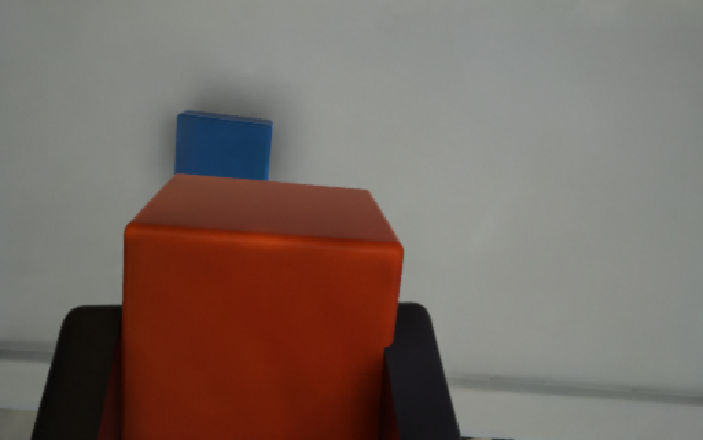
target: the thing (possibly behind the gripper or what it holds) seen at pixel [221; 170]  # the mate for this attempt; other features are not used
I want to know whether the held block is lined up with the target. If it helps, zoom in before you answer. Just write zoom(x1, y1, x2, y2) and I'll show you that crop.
zoom(100, 10, 530, 440)
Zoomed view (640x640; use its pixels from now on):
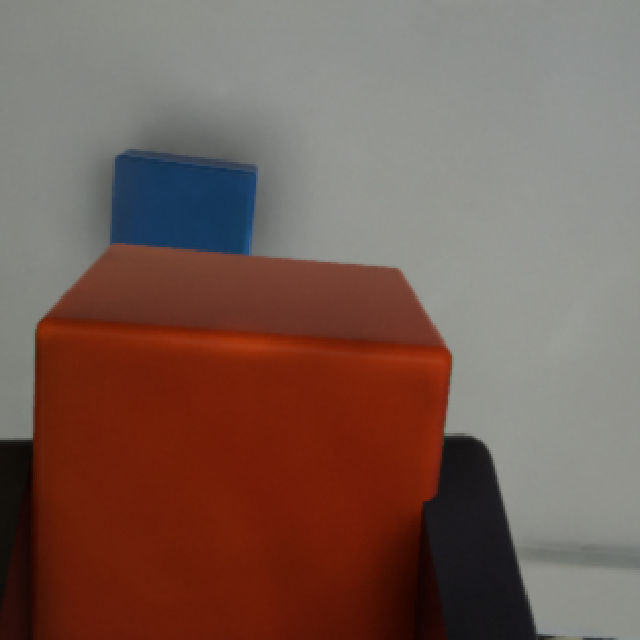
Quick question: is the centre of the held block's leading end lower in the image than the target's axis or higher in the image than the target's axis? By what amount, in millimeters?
6.2 mm higher
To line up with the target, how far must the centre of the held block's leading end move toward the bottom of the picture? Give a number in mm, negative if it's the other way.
+6.2
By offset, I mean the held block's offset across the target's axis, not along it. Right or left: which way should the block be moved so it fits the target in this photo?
left
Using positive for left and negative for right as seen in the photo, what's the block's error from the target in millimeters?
-19.1 mm
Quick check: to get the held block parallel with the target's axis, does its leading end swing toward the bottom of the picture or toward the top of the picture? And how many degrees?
1 degree up
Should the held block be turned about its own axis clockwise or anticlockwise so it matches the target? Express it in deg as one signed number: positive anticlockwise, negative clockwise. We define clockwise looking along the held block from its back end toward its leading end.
-1
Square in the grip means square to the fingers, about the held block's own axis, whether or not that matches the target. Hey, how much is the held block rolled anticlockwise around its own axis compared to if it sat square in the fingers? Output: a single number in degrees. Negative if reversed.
-4
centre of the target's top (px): (180, 239)
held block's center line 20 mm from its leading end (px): (240, 476)
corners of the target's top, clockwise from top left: (113, 155), (256, 171), (243, 319), (106, 306)
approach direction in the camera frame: [-0.09, -0.27, 0.96]
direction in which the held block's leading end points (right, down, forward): [-0.10, -0.25, 0.96]
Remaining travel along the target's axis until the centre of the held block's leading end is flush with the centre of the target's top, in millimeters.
Hard to tell from nearly end-on: probably 104 to 126 mm. A side view would settle it.
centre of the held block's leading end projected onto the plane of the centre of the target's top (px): (268, 209)
